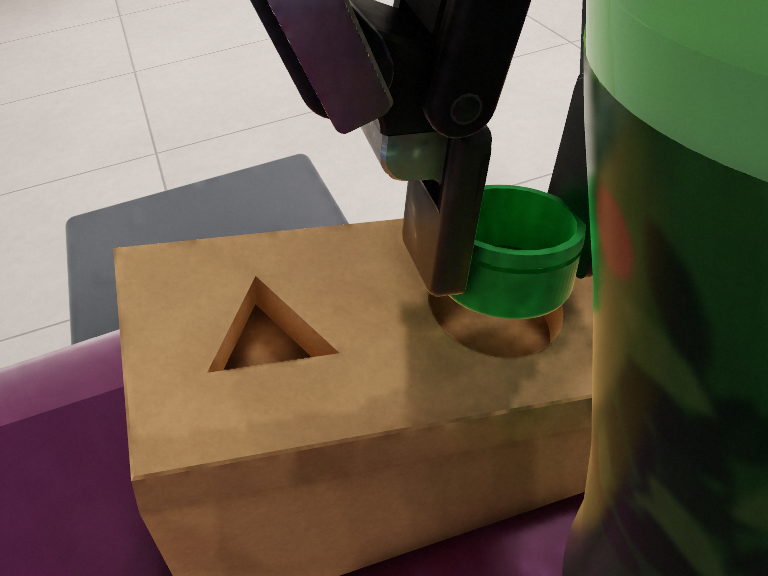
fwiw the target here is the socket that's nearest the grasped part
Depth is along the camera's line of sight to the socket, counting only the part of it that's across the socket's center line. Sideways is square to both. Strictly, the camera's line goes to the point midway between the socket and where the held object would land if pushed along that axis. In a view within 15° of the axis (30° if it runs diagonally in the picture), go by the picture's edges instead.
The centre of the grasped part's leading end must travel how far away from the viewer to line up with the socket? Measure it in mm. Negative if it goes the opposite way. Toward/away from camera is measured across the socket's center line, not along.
-0.1
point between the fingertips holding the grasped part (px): (503, 259)

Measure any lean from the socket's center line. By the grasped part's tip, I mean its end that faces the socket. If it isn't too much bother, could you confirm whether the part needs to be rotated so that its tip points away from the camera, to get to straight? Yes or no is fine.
Yes
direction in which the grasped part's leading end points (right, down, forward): [-0.04, 0.82, 0.56]
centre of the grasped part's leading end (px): (503, 283)
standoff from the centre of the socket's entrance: 5.9 mm
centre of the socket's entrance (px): (495, 300)
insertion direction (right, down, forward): [-0.13, 0.64, 0.76]
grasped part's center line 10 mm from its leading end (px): (509, 244)
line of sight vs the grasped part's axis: 57 deg
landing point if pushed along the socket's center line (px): (496, 300)
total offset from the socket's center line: 0.2 mm
